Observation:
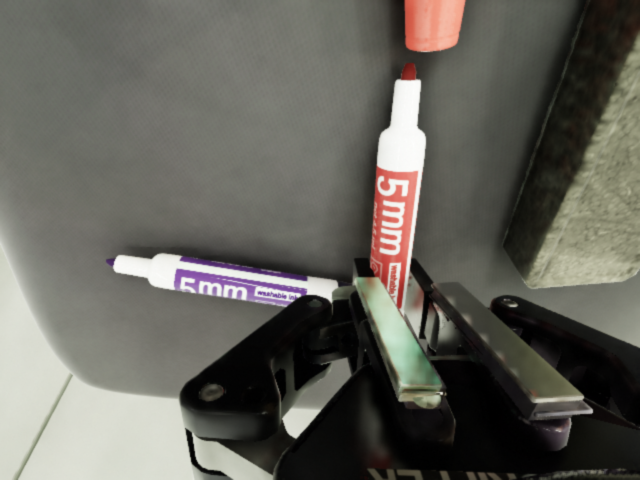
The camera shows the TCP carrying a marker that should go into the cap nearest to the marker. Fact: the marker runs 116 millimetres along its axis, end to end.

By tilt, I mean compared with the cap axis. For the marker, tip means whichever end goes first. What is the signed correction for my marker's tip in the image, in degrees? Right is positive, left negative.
-2.9°
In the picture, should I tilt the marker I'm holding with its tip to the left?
Yes
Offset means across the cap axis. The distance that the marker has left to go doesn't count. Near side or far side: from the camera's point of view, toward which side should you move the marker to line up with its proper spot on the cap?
Near side
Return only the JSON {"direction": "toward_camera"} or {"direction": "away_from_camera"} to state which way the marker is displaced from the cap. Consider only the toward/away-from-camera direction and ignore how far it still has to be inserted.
{"direction": "away_from_camera"}
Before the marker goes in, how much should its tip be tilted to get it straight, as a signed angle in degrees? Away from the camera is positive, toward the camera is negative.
-14.3°
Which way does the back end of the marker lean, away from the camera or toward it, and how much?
Toward the camera, 14.3 degrees.
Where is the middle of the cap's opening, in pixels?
(431, 44)
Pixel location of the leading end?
(409, 63)
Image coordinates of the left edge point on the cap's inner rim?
(408, 46)
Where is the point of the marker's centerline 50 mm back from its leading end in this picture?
(396, 201)
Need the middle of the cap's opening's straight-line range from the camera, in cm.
13.0 cm
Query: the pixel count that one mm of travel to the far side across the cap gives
0.9
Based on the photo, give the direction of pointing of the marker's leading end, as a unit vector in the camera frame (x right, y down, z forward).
[-0.01, -0.88, -0.48]
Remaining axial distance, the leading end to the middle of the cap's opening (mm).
6.3 mm
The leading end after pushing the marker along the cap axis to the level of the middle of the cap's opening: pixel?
(410, 42)
